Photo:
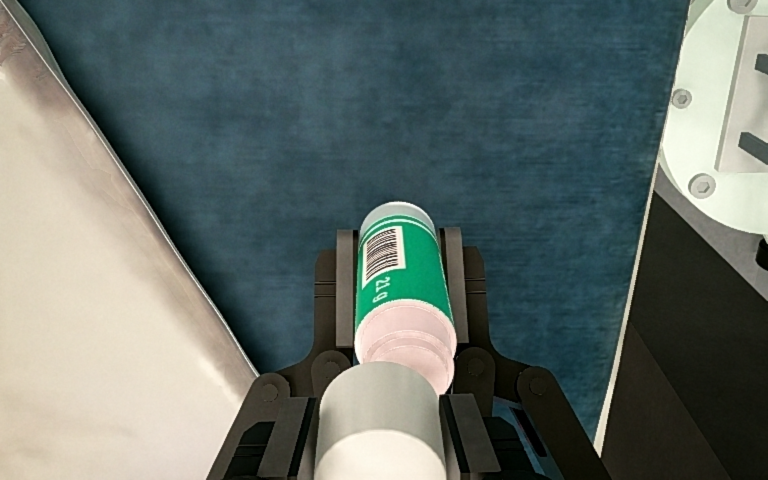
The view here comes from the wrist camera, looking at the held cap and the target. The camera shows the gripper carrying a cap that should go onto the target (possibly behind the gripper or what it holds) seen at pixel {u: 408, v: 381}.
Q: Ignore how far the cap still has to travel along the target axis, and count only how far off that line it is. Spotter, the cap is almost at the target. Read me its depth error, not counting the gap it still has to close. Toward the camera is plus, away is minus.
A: +0.9 mm
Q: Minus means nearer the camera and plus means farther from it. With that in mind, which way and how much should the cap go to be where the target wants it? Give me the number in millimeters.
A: +0.9 mm
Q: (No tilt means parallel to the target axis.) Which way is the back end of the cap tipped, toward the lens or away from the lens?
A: Toward the lens
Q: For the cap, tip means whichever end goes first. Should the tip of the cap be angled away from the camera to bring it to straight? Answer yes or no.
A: no
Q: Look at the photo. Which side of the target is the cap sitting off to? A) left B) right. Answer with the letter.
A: A
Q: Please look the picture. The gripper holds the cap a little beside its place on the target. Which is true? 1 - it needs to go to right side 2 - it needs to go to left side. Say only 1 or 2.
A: 1
